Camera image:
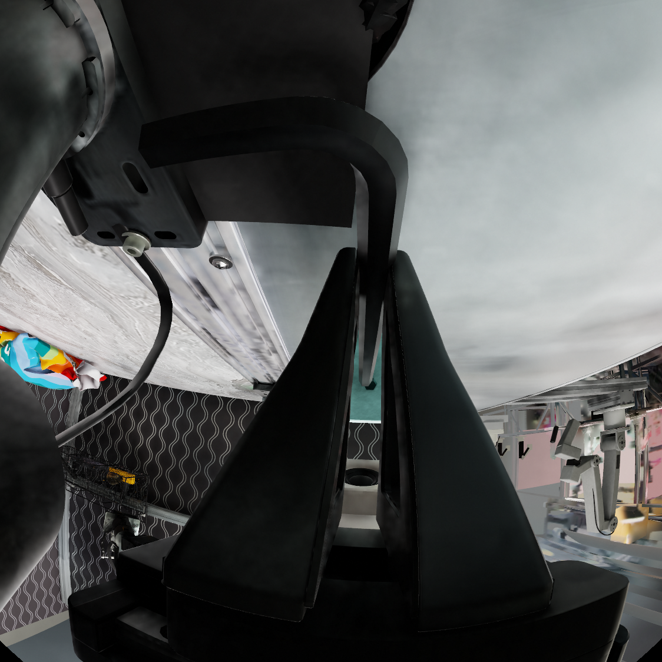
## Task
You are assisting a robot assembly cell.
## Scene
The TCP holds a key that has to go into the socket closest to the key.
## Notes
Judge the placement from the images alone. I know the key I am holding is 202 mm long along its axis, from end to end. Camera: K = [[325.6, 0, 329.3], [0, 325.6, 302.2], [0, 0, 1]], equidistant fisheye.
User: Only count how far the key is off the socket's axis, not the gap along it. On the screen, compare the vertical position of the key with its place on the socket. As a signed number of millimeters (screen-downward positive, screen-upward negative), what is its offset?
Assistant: -2 mm

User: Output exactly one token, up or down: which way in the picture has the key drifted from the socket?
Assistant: up

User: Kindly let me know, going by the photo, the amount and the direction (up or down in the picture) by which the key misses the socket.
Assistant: Up, 2 mm

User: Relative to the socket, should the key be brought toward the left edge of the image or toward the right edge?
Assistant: It should be brought toward the right edge.

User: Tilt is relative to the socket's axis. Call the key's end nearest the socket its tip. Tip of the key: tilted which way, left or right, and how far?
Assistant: 3.3° to the left

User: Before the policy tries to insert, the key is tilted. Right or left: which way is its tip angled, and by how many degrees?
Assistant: Left, 3.3 degrees

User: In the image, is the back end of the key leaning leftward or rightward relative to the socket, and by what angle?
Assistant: Rightward, 3.3°
